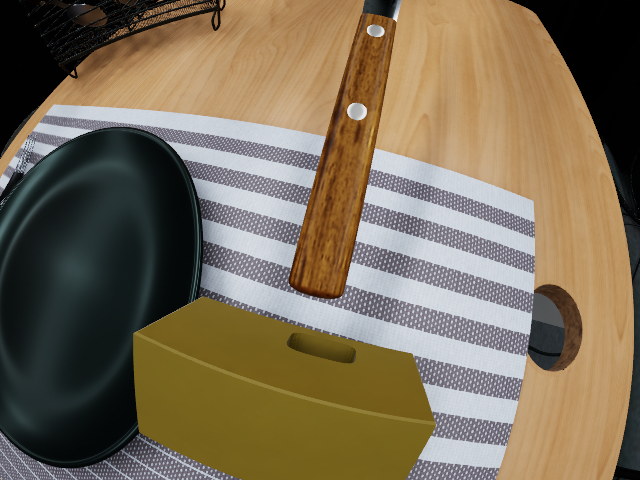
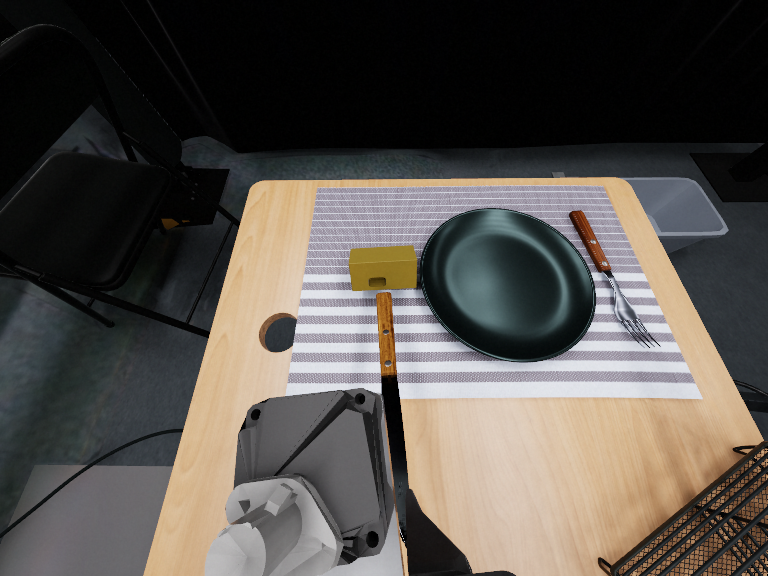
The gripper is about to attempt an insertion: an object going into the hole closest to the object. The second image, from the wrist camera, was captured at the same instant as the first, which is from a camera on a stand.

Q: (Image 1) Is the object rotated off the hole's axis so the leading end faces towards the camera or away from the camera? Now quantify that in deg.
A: towards, 6.8°
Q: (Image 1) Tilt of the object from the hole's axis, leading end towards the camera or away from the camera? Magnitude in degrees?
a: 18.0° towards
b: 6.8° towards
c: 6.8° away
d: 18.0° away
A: b
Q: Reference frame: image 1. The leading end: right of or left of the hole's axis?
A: left
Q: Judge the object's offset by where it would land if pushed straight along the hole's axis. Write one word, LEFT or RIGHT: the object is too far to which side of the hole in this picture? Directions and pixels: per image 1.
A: LEFT
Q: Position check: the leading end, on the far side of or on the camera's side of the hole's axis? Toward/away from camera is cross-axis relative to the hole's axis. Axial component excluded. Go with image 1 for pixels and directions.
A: far side
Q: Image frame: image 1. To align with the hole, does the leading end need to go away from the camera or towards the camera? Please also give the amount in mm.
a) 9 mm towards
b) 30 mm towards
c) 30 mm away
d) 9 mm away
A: a
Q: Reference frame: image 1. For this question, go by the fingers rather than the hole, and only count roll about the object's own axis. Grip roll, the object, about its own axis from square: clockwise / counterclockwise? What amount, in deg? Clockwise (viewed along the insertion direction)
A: clockwise, 4.6°
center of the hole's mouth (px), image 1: (322, 347)
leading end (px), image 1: (314, 296)
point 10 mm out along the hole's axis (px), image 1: (330, 315)
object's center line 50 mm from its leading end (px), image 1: (351, 137)
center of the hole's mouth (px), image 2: (377, 282)
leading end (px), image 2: (383, 294)
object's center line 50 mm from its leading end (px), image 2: (386, 329)
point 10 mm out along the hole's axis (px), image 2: (377, 287)
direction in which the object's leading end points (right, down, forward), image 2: [-0.05, -0.66, 0.75]
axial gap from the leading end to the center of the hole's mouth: 12 mm
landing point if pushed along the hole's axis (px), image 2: (383, 288)
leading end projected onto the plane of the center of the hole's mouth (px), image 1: (305, 330)
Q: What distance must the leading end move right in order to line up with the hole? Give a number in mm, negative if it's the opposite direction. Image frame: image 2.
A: -7
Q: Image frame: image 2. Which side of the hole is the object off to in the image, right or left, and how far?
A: Right, 7 mm
